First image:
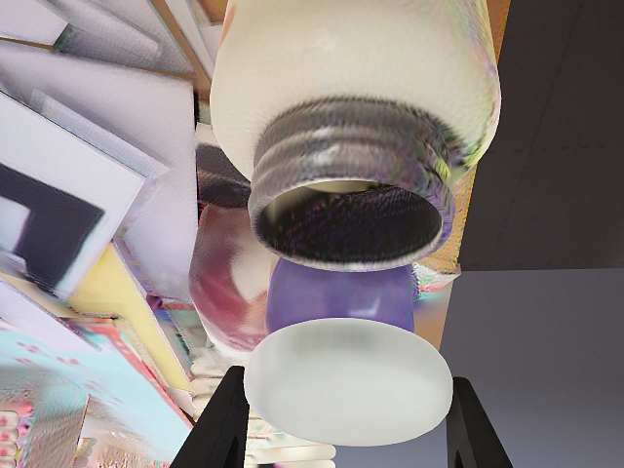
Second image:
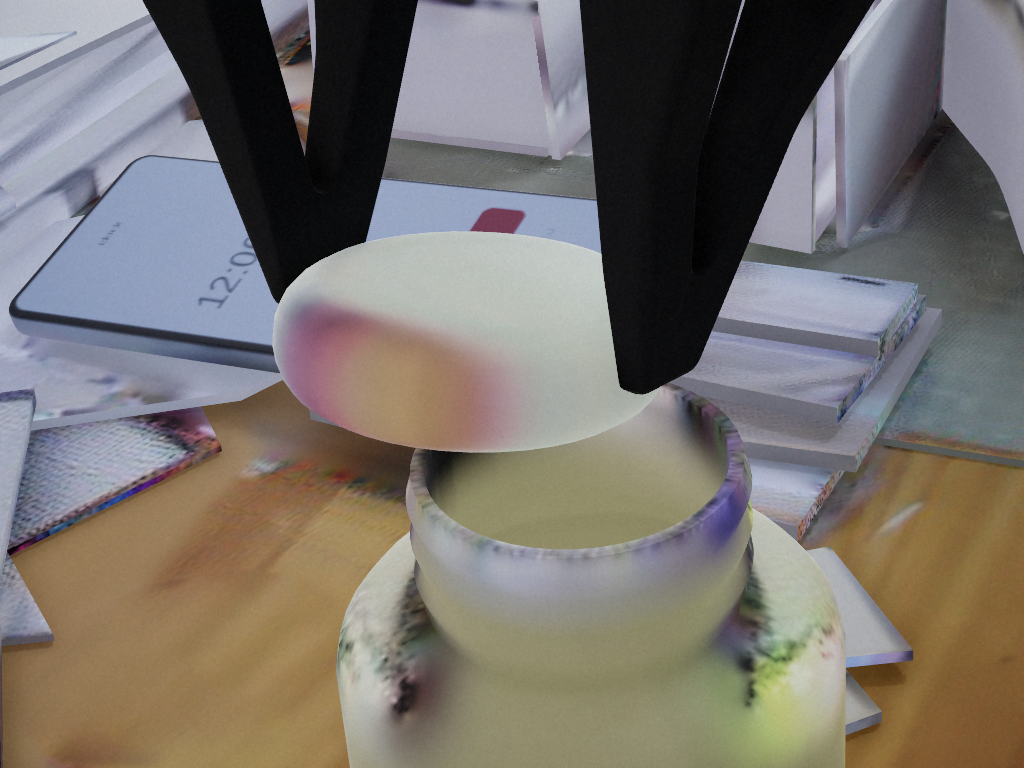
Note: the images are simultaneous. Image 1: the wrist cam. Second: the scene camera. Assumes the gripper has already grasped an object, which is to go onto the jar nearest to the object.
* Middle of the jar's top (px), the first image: (349, 231)
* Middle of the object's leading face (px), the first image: (347, 359)
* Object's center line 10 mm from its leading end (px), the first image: (346, 397)
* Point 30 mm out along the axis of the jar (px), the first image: (347, 357)
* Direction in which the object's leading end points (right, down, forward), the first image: [0.08, -0.76, 0.64]
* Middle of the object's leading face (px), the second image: (471, 390)
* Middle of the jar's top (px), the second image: (576, 459)
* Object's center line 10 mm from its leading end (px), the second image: (473, 317)
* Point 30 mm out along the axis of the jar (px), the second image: (563, 273)
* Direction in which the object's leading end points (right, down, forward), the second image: [-0.03, 0.93, 0.36]
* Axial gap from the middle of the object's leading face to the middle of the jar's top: 24.6 mm
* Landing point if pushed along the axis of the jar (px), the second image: (487, 546)
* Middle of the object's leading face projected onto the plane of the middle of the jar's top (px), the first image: (349, 271)
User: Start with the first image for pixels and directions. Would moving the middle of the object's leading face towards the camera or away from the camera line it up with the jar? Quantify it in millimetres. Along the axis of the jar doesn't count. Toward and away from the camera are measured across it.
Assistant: 23.4 mm towards
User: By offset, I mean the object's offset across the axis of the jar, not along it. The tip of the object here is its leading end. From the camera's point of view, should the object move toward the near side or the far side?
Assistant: Toward the near side.
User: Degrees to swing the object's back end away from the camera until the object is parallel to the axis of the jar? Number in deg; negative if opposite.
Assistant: 12
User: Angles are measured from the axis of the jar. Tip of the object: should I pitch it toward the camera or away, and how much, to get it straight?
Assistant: Toward, 12°
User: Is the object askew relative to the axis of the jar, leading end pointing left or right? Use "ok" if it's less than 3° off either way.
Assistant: ok
